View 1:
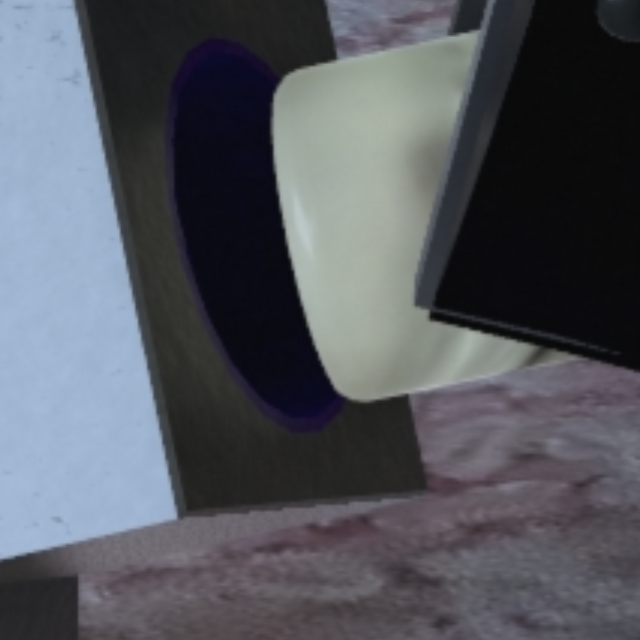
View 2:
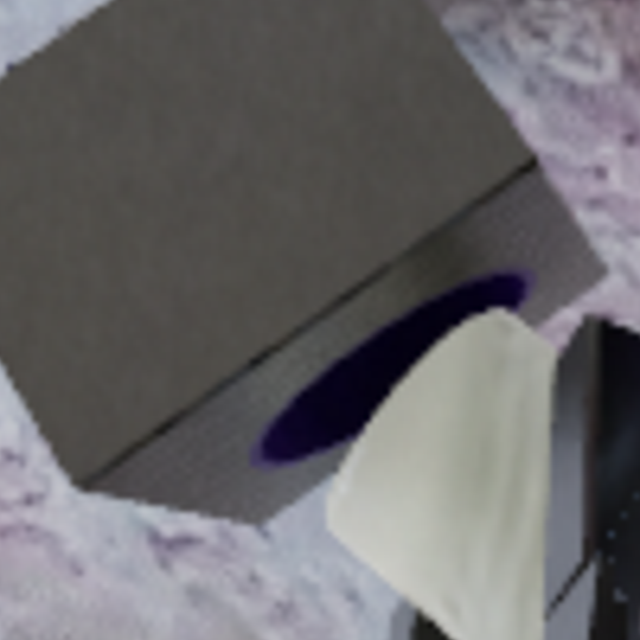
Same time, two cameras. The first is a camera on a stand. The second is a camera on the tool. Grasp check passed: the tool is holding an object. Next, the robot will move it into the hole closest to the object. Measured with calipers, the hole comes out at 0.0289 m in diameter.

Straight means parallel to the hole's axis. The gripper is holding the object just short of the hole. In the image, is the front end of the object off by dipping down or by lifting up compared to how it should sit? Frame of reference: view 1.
up
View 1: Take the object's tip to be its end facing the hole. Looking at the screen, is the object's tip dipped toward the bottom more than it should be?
No
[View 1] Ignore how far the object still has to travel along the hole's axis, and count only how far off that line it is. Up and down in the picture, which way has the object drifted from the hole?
Down
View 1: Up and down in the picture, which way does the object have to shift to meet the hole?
Up
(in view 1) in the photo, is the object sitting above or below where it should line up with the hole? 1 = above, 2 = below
2
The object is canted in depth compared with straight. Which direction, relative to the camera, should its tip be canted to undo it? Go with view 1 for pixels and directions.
Away from the camera
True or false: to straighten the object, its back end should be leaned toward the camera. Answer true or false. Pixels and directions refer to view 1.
true
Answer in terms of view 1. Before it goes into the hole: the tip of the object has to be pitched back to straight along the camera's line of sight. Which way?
Away from the lens
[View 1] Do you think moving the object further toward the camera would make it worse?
Yes
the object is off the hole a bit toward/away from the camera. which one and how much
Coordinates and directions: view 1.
toward, 1 mm
